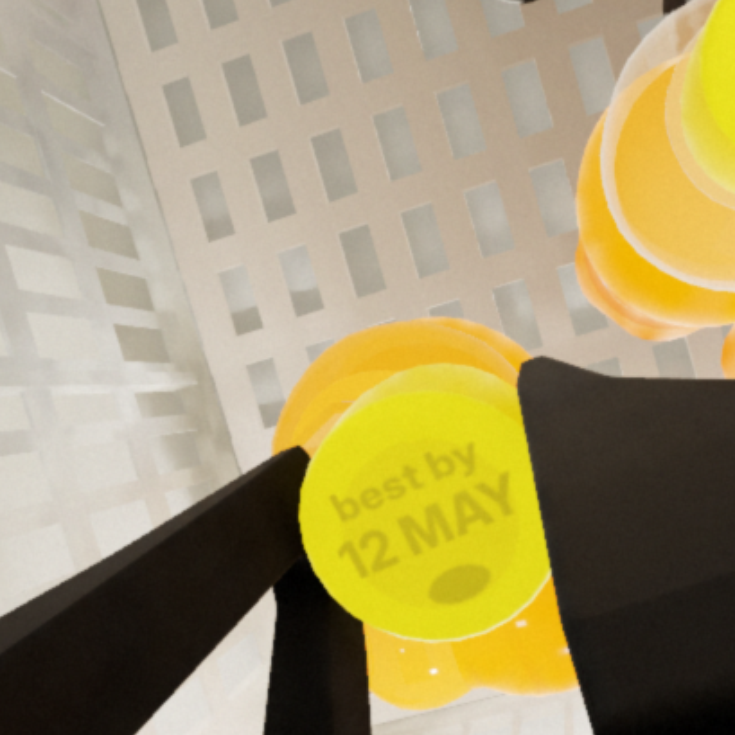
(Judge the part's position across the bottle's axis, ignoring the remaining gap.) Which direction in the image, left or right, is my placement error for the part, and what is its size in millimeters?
Right, 13 mm
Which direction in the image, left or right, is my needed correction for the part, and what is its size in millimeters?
Left, 13 mm
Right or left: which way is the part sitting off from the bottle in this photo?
right
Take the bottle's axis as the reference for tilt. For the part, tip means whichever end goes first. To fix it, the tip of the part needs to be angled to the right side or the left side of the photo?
It needs to be angled to the right side.
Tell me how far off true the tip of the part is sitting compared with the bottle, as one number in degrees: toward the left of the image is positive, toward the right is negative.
3°
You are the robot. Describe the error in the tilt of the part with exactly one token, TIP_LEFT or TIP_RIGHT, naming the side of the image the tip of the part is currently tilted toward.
TIP_LEFT
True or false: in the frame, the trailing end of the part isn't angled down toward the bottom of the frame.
False
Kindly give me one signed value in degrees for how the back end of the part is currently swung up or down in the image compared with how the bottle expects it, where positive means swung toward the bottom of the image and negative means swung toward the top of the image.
+10°
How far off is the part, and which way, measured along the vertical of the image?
2 mm toward the top
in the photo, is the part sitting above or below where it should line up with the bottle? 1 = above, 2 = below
1
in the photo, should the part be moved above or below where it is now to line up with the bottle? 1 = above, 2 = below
2
